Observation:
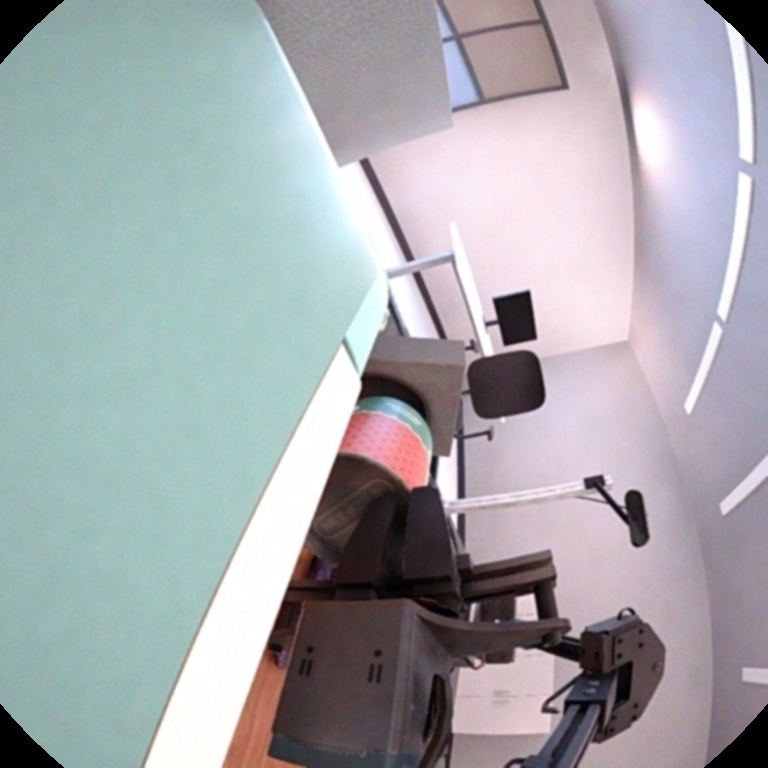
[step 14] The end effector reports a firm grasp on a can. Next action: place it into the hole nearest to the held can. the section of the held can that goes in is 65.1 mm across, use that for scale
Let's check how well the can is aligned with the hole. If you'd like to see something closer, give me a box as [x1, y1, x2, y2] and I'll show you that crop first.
[220, 300, 510, 590]
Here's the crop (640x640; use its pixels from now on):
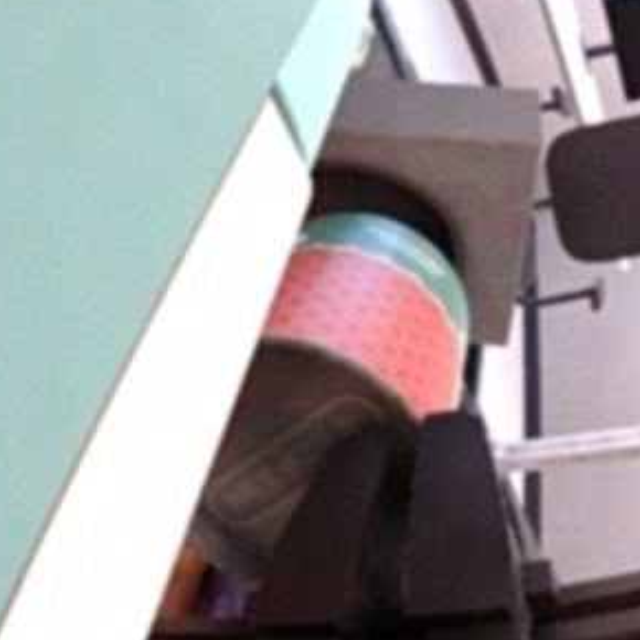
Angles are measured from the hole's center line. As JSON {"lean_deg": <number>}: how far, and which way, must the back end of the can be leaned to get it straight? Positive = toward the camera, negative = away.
{"lean_deg": -27.8}
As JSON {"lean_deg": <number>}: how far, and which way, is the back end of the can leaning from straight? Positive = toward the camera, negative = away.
{"lean_deg": 27.8}
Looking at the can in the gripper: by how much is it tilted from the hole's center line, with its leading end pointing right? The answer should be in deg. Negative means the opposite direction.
7.0
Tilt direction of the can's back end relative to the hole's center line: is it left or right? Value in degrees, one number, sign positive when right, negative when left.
-7.0
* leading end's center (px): (357, 318)
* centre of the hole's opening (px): (347, 248)
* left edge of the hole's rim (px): (243, 226)
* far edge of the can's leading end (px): (331, 407)
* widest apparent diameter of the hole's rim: 215 px
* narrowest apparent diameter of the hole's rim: 141 px
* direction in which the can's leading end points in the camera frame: [0.19, -0.24, 0.95]
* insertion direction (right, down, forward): [0.15, -0.68, 0.72]
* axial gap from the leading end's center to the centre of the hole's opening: 26 mm
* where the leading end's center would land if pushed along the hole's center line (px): (369, 253)
